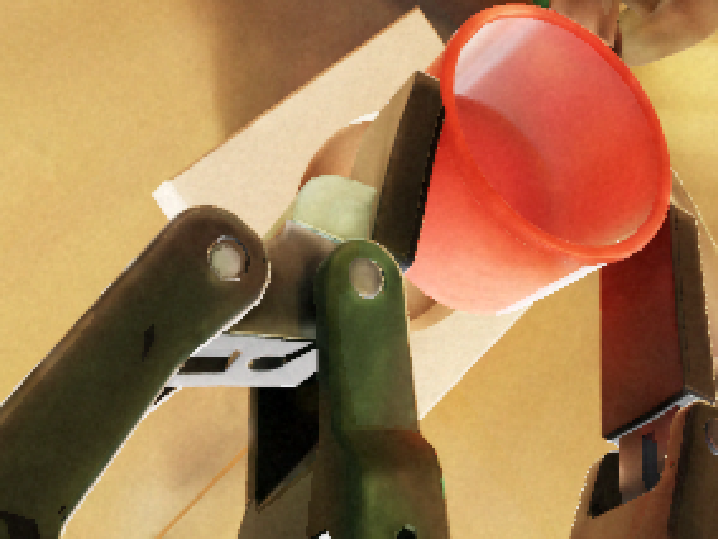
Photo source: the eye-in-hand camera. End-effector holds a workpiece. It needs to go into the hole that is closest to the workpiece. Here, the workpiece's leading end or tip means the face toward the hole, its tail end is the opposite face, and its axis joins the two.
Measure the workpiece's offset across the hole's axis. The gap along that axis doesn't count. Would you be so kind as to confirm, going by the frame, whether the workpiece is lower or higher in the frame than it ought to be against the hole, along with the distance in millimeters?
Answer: Higher, 2.2 mm

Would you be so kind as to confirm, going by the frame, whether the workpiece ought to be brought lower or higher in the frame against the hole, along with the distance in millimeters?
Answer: Lower, 2.2 mm

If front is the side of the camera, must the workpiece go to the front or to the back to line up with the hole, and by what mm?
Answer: To the front, 5.5 mm.

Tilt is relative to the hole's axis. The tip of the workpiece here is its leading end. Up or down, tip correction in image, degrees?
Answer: Up 17°

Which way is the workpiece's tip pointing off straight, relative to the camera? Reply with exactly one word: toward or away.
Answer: toward

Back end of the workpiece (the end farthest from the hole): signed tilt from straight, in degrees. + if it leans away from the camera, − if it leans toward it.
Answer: 12°
